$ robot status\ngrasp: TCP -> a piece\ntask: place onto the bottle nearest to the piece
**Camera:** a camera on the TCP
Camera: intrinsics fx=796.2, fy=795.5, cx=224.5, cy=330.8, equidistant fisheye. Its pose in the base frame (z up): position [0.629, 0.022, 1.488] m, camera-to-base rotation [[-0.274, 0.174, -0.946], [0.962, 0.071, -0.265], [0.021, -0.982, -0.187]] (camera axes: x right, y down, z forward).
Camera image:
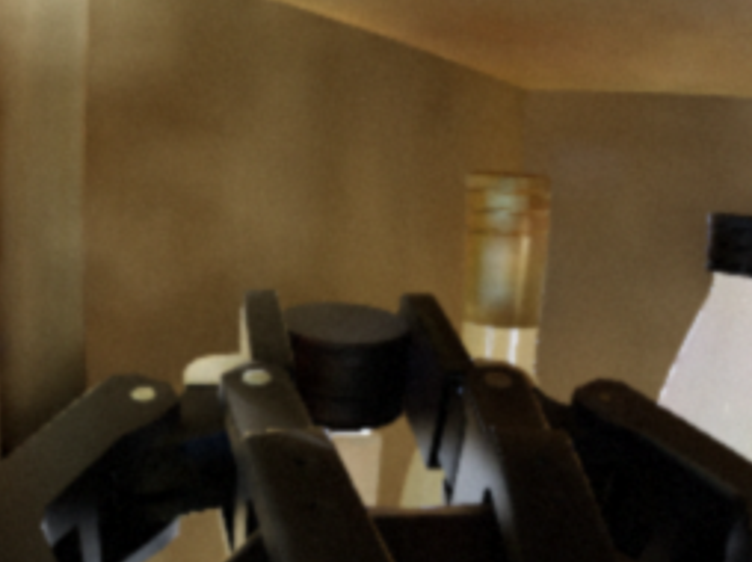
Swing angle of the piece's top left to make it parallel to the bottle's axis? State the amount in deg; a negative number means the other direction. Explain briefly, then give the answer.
Lower end at [336, 403]
10 mm back along its center line: [339, 360]
If it were straight, that would be at [338, 358]
The difference has a component of 1.0 px right
At about 4.65 px/mm, that's 1.0 / 4.65 = 0.2 mm
Its top leans asin(0.2 / 10) = 1° that way, so its lower end points left
Answer: 1
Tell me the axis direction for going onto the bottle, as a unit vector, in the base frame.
[0.00, 0.00, -1.00]
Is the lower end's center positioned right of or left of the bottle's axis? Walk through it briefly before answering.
Lower end at [336, 403], bottle at [324, 435]
Gap along the axis ≈ 6.7 mm
Pushed straight on, it lands at [334, 432]
Its miss has a component of 10.1 px right
Scale that way ≈ 4.56 px/mm
Offset = 10.1 / 4.56 = 2.2 mm
Answer: right
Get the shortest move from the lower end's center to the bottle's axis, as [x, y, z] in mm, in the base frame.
[2.6, -1.9, 0.0]
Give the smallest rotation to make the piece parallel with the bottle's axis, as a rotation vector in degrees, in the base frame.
[2, -8, 0]
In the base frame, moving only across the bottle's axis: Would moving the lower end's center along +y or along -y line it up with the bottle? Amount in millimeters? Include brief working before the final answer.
Move right ≈ -2.2 mm, along [-0.13, 0.99, 0.00]
Move farther from the camera ≈ -2.4 mm, along [-0.99, -0.13, 0.00]
y: -2.2 × 0.99 + -2.4 × -0.13 = -1.9 mm
Answer: -y, 1.9 mm
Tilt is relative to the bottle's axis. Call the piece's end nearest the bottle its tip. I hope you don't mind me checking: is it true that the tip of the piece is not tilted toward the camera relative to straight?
Yes
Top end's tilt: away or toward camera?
toward
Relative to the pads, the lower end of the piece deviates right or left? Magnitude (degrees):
0 degrees
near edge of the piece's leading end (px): [334, 432]
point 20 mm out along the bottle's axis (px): [328, 345]
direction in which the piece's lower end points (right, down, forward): [-0.02, 0.95, 0.32]
